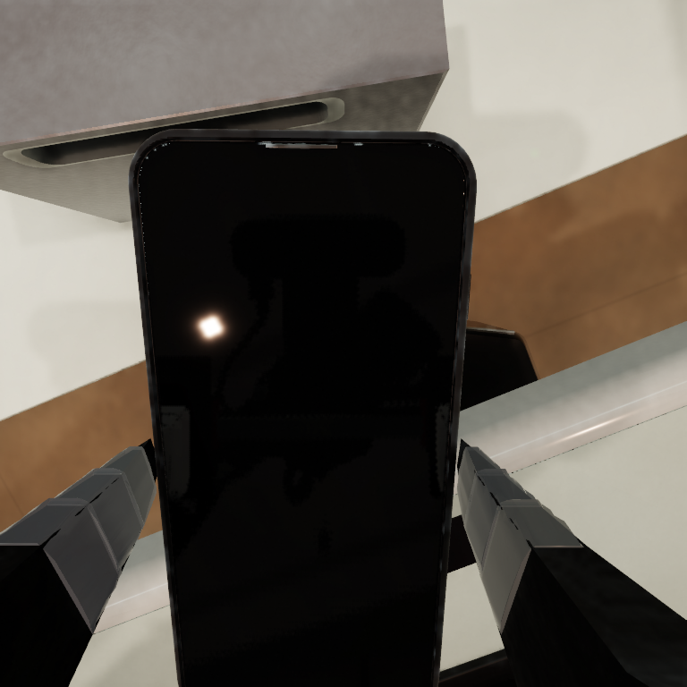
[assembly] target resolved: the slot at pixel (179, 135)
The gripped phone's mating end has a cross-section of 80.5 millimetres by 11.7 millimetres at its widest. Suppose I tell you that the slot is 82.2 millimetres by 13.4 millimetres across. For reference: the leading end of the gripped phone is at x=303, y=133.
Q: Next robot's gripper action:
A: Swing the gripped phone's tail end 8° right and 5° toward the camera, pivoting on its leading end. Shift the gripped phone 30.3 mm left and 23.8 mm away from the camera. Then guide it straight in.
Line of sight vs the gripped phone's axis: 74°
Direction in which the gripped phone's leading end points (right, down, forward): [0.01, -0.98, -0.20]
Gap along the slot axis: 10.9 mm
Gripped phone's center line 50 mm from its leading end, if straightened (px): x=336, y=344
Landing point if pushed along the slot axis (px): x=295, y=82
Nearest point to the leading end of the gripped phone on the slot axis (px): x=187, y=177
